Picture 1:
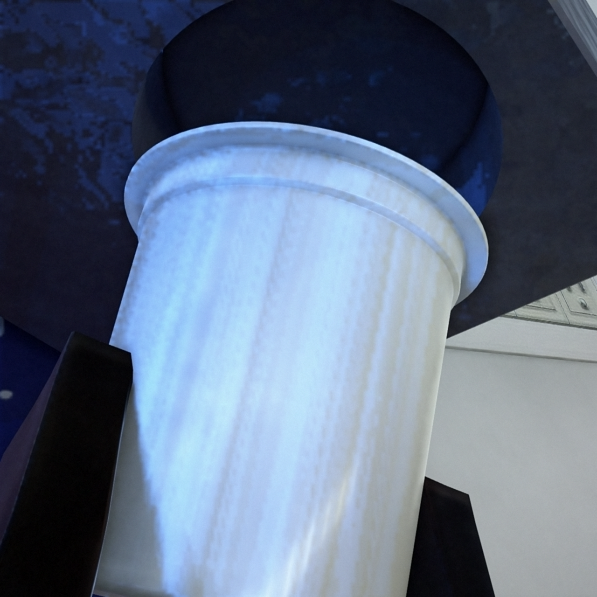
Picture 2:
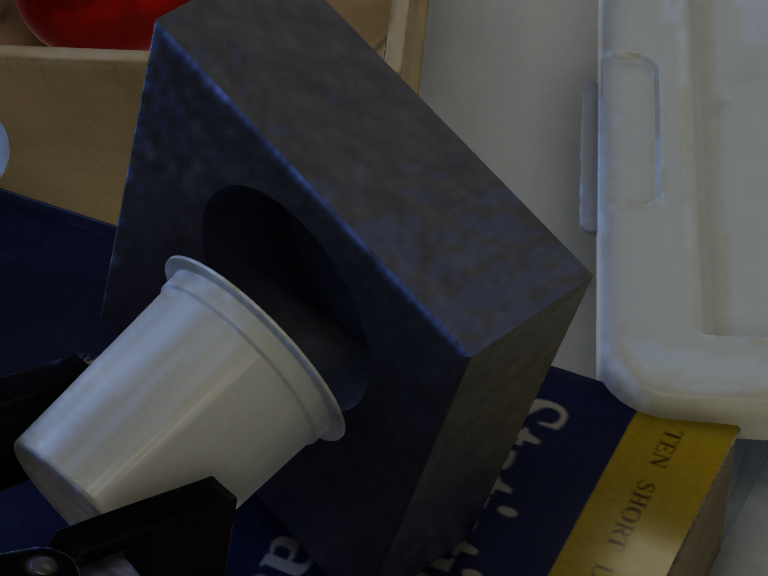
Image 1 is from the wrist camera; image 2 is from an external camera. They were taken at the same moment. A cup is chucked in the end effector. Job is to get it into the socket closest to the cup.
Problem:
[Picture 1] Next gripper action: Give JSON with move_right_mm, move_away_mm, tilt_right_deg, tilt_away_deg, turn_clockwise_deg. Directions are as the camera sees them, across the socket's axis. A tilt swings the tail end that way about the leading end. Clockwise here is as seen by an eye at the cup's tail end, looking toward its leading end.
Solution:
{"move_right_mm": 0.3, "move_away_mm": -5.6, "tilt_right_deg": 5, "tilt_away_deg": -15, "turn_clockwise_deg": 0}

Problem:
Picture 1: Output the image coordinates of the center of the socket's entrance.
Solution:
(313, 166)

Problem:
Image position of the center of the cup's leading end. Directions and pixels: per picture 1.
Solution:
(302, 242)

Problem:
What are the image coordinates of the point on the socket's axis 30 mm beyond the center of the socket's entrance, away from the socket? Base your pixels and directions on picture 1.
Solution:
(293, 340)

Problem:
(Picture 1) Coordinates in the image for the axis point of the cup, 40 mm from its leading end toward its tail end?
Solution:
(231, 553)

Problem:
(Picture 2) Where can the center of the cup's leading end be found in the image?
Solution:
(255, 347)

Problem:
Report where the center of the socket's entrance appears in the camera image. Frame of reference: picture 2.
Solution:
(283, 300)

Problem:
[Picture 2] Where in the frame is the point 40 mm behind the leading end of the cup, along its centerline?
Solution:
(107, 491)

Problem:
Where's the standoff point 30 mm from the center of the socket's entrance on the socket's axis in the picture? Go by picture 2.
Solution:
(162, 375)

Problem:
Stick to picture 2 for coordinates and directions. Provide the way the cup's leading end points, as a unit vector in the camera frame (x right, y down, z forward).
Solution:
[0.68, -0.67, 0.30]

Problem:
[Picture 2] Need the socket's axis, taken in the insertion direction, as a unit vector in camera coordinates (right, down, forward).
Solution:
[0.74, -0.47, 0.49]

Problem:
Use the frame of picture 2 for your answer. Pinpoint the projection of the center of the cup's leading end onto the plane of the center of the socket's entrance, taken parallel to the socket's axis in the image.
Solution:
(291, 325)

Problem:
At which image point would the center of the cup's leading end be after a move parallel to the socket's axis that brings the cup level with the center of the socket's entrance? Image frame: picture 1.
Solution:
(307, 197)
